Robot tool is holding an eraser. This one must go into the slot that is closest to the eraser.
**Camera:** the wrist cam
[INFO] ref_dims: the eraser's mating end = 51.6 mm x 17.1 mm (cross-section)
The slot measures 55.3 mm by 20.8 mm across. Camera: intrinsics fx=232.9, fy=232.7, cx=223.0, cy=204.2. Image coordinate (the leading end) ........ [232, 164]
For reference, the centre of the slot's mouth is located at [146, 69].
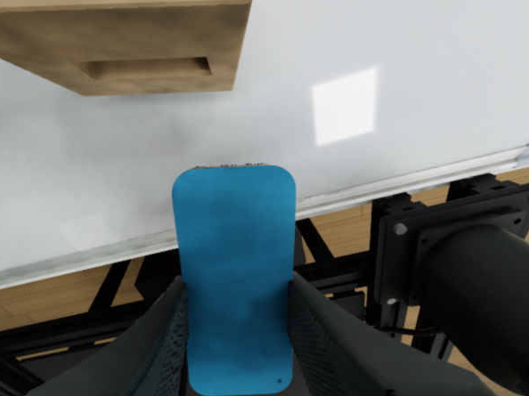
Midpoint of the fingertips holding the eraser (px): [236, 288]
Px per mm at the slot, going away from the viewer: 1.0
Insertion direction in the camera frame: [-0.04, -0.98, -0.20]
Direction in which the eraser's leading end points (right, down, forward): [-0.04, -0.98, -0.21]
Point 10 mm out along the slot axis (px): [149, 94]
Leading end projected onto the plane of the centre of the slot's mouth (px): [228, 55]
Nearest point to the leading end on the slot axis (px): [156, 166]
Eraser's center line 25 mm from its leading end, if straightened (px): [233, 222]
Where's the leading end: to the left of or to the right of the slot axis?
Right
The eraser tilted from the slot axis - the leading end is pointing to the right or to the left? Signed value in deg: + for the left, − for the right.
0.3
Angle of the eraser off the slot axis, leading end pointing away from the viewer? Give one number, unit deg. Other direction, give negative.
-0.7
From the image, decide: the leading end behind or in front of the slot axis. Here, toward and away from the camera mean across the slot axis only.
In front
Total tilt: 0.8°
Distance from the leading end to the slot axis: 36 mm
